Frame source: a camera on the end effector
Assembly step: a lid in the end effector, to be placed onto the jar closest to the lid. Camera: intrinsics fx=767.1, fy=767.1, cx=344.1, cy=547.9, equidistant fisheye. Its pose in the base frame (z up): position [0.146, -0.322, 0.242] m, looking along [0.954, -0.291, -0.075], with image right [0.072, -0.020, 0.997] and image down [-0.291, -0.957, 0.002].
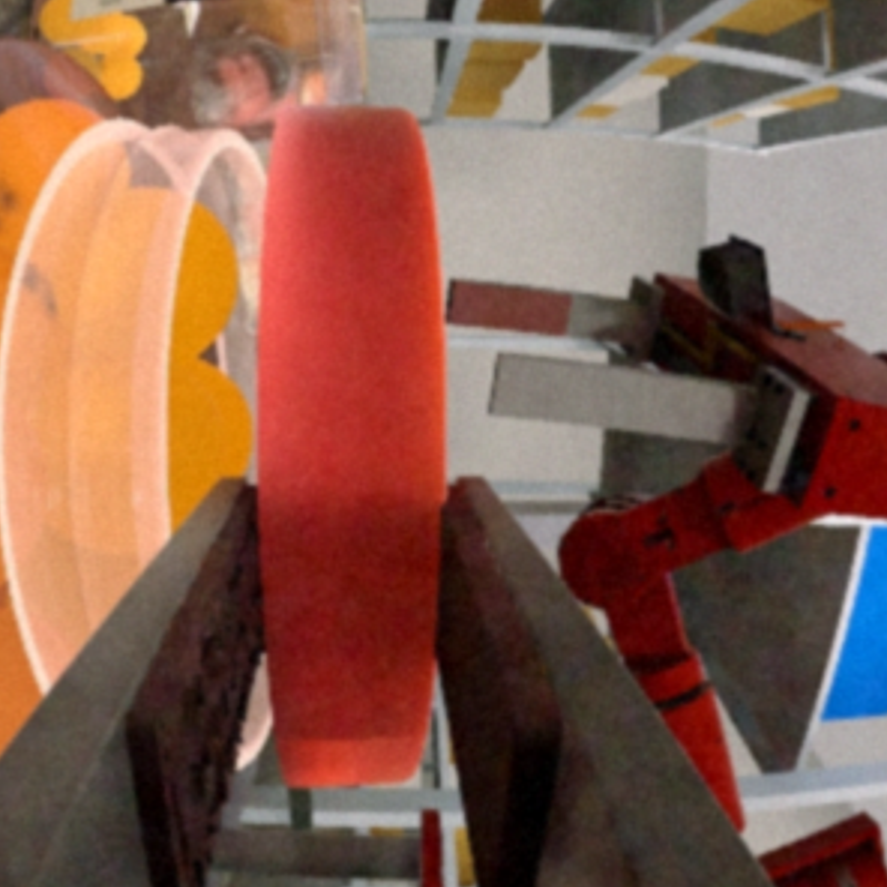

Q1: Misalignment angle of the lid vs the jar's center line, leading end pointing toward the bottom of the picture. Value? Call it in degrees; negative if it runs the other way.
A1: -0.3
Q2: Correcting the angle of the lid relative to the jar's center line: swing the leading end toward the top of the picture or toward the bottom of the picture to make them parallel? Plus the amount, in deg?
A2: 0.3° down
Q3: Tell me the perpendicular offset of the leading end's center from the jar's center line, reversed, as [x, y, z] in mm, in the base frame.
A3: [2.1, -0.8, 0.0]
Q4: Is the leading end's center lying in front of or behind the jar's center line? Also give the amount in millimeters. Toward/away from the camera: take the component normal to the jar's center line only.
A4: Hard to tell from this view: probably between 12.0 mm in front and 1.0 mm behind. A closer look or another angle would help.
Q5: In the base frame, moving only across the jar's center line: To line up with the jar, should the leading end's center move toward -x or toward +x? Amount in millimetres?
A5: Hard to tell from this view: probably between 0.0 mm and 11.0 mm +x. A closer look or another angle would help.
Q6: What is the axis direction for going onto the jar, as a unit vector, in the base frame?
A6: [0.00, 0.00, -1.00]
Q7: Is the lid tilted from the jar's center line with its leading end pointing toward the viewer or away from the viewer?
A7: Toward
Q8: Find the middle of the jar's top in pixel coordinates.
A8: [256, 448]
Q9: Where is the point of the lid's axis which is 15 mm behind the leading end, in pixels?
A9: [372, 445]
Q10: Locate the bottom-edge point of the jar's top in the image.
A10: [264, 746]
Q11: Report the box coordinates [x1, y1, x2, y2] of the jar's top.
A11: [159, 128, 298, 770]
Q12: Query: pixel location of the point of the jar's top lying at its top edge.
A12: [257, 149]
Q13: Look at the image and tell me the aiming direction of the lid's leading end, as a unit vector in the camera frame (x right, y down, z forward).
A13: [-1.00, 0.00, 0.00]
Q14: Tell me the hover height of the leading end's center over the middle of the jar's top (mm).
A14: 7.7
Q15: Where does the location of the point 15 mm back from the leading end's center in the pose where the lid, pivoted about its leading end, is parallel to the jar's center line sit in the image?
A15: [372, 445]
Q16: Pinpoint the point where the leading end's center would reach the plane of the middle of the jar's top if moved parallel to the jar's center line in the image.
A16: [254, 446]
